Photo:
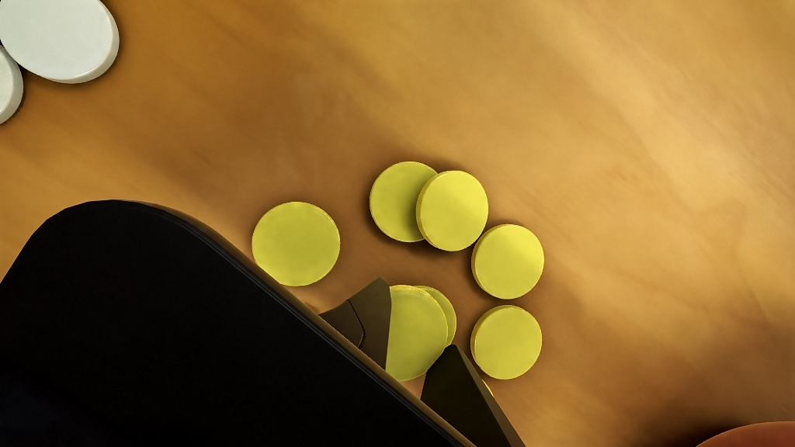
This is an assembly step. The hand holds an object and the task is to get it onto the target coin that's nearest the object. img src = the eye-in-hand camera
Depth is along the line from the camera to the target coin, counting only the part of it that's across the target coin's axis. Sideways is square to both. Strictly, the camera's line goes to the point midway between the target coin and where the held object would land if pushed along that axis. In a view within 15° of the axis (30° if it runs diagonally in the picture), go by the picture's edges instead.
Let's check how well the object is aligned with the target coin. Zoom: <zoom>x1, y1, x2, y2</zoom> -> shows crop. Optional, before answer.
<zoom>280, 180, 520, 420</zoom>
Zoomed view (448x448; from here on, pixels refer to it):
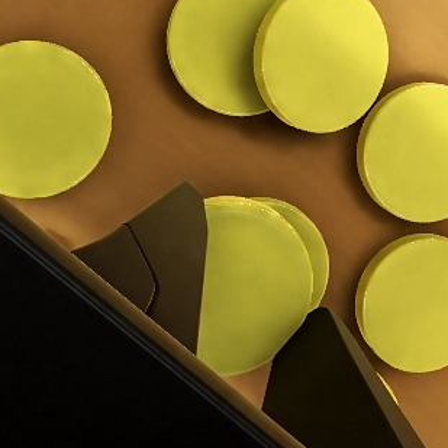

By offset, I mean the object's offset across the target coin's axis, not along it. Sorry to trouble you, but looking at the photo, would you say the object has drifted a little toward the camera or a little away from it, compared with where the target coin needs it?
toward

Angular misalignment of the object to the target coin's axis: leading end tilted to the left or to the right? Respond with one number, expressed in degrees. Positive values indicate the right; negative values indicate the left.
-0.3

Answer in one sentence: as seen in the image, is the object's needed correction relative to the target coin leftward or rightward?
Its needed correction is rightward.

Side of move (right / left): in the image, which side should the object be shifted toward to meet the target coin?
Right
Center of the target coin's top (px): (260, 273)
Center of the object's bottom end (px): (223, 281)
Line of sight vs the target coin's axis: 25.5°
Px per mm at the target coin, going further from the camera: 4.9
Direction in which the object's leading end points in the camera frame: [-0.18, -0.06, 0.98]
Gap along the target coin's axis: 16.5 mm
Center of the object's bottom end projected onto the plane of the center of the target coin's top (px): (207, 247)
